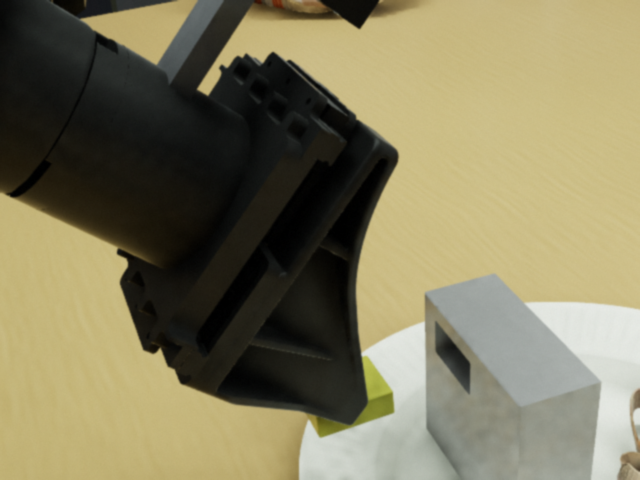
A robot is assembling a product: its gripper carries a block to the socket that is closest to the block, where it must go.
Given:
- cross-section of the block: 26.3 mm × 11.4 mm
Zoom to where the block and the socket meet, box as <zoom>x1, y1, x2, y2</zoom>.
<zoom>350, 290, 520, 460</zoom>
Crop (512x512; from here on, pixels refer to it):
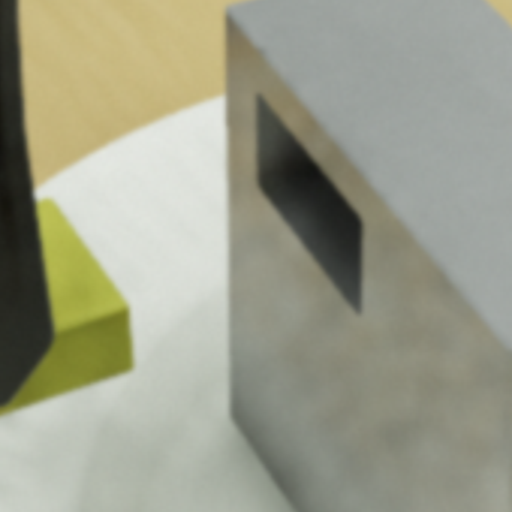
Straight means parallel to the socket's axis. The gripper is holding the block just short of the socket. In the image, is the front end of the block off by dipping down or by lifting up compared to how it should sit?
up
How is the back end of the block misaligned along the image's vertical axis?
Tilted down
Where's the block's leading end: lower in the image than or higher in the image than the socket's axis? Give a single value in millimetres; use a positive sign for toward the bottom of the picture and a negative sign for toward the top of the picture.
2.1
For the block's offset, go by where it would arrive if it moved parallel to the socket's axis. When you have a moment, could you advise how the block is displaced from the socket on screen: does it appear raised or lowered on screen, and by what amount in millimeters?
Lowered, 2.1 mm
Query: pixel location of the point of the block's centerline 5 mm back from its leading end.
(58, 292)
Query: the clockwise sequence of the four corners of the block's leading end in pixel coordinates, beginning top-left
(51, 193), (131, 304), (137, 372), (58, 259)
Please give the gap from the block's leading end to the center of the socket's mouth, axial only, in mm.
32.2
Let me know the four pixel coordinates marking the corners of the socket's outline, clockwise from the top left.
(256, 89), (362, 220), (361, 319), (257, 185)
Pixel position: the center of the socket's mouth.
(307, 202)
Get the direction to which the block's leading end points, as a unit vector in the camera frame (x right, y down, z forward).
[0.93, -0.26, 0.25]
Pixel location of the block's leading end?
(93, 281)
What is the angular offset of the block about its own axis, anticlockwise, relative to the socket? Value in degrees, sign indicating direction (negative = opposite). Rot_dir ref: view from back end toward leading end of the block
2
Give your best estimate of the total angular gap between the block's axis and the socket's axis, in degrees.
2
